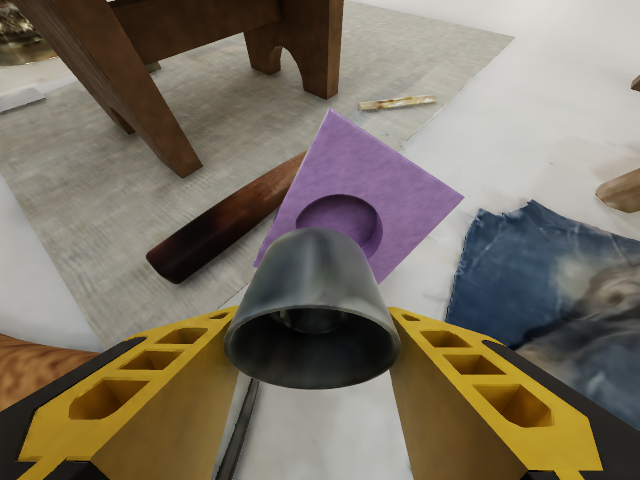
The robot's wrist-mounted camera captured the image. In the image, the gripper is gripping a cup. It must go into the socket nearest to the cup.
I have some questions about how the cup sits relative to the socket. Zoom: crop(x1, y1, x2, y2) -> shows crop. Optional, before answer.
crop(150, 90, 460, 400)
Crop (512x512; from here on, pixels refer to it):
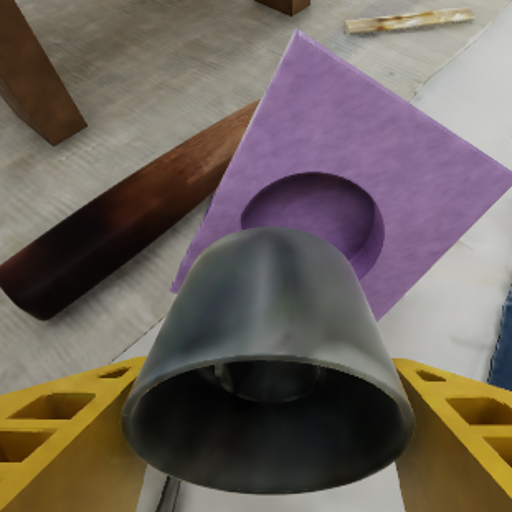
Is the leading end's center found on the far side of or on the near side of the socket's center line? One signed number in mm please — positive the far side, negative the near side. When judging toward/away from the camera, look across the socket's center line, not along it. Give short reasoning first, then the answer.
Leading end at (272, 293), socket at (309, 242)
Gap along the axis ≈ 34.3 mm
Pushed straight in, it lands at (274, 235)
Its miss has a component of 8.5 px to the near side
Scale that way ≈ 2.17 px/mm
Offset = 8.5 / 2.17 = 3.9 mm
Answer: -3.9
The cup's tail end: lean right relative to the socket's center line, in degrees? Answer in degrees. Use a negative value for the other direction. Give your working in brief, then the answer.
Leading end at (272, 293)
30 mm back along its center line: (270, 382)
If it were straight, that would be at (269, 377)
The difference has a component of 0.3 px left
At about 4.22 px/mm, that's 0.3 / 4.22 = 0.1 mm
Its tail end leans asin(0.1 / 30) = 0° that way
Answer: 0
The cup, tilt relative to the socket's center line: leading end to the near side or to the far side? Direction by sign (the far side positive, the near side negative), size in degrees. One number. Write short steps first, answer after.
If it were straight, the cup would be seen about 41° from end-on
It's seen about 45° from end-on
Its tail end leans 45 - 41 = 4° to the far side, so its leading end points to the near side
Answer: -4
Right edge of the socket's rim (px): (384, 238)
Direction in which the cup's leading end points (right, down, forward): [0.00, -0.60, 0.80]
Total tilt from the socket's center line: 4 deg
